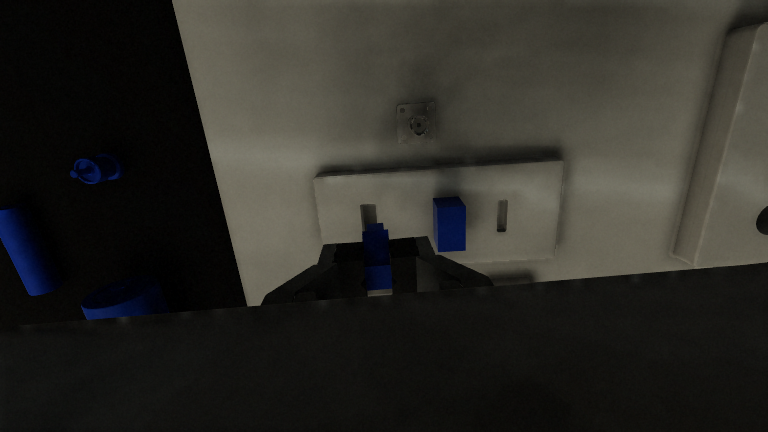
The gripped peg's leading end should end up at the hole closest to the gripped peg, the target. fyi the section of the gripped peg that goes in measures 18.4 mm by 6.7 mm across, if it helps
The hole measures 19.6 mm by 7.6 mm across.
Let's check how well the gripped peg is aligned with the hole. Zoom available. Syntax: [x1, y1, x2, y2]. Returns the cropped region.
[310, 190, 420, 300]
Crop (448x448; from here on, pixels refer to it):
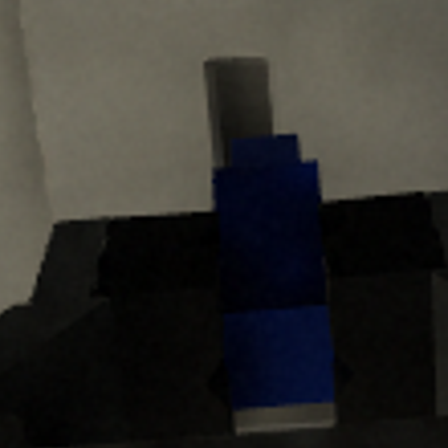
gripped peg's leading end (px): (272, 217)
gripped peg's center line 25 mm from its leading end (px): (279, 357)
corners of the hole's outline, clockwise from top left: (203, 59), (266, 55), (280, 207), (219, 211)
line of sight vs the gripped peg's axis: 28°
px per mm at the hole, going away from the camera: 7.8
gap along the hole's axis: 2.5 cm
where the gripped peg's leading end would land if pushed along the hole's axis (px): (280, 132)
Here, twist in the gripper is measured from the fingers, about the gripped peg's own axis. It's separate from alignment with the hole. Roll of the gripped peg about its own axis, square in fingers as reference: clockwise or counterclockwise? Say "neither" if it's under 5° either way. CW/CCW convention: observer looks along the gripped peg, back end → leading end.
neither
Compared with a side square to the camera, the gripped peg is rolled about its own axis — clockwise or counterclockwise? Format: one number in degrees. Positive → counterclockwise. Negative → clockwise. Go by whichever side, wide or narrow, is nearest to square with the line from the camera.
2
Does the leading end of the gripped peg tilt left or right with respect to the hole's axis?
left
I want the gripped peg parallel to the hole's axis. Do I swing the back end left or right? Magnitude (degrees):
left, 4°
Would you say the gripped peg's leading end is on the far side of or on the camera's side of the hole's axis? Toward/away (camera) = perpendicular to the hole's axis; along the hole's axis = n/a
camera's side
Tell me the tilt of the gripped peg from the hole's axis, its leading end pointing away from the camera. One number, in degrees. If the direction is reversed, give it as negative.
-4
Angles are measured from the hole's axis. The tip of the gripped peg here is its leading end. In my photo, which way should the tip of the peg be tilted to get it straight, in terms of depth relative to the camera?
Away from the camera
